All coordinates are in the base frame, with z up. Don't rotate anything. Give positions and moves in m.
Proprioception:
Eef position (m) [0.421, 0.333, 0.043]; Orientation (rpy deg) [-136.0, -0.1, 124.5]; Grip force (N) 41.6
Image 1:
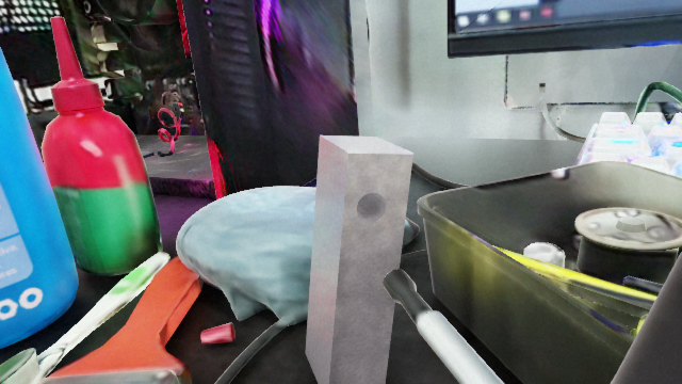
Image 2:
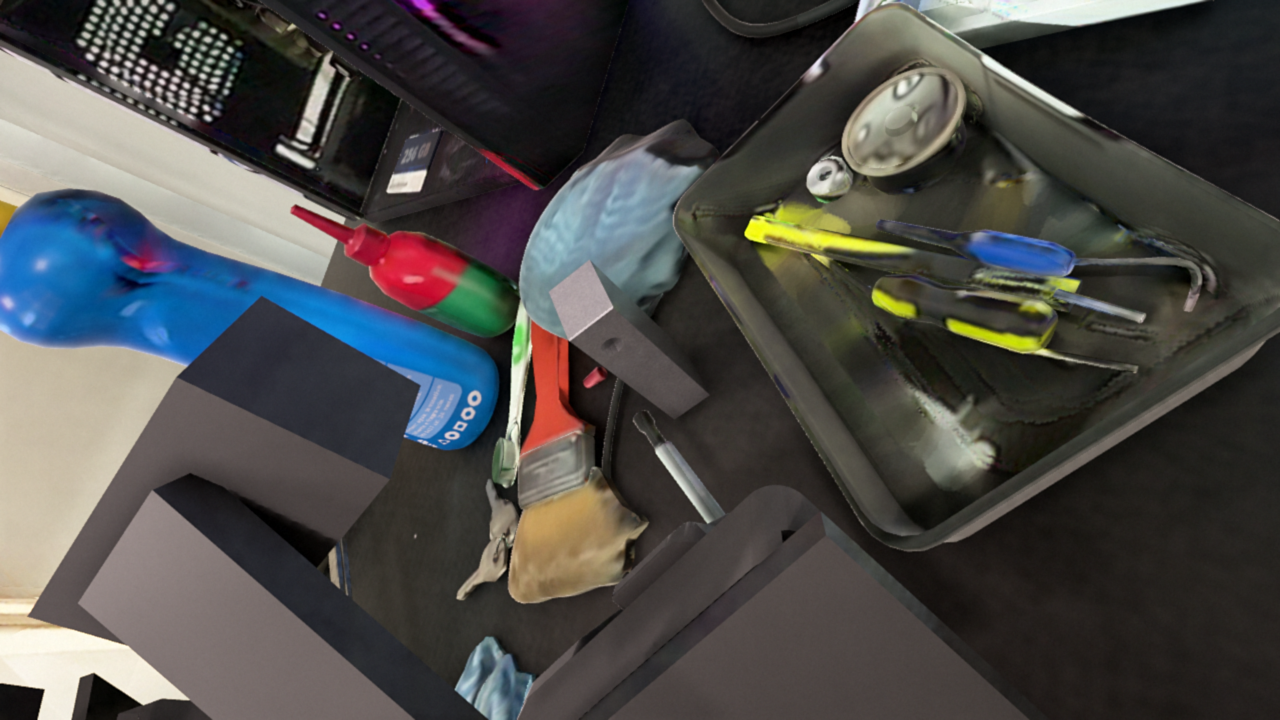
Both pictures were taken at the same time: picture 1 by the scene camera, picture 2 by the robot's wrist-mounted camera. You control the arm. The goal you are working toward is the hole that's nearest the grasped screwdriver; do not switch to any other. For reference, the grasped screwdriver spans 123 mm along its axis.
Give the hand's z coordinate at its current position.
0.043 m
